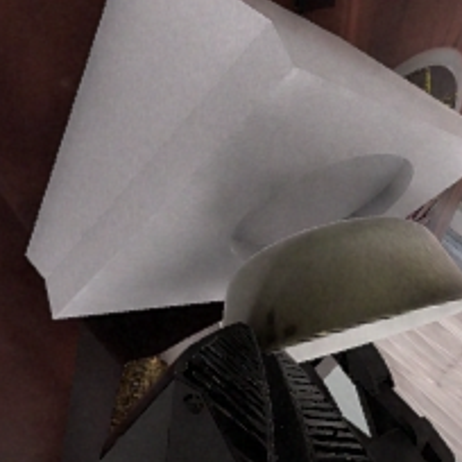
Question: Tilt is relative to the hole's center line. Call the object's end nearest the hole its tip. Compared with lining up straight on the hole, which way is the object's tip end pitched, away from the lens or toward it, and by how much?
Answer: Toward the lens, 4°
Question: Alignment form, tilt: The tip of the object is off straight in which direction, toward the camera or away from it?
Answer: The tip is off straight by 4° toward the camera.
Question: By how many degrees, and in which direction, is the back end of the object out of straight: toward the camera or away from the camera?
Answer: 4°, away from the camera
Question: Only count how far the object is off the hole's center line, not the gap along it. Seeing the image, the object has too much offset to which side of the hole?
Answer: The left
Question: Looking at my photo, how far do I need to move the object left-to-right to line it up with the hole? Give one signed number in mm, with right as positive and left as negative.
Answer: +6 mm
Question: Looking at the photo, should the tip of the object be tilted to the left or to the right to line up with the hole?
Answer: To the left.
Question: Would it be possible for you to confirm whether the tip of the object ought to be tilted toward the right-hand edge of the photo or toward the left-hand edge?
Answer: It ought to be tilted toward the left-hand edge.
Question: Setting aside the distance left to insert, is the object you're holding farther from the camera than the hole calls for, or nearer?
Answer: Nearer
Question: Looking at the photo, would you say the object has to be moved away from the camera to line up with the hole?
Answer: Yes
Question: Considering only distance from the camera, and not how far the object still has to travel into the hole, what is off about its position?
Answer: It is too close to the camera
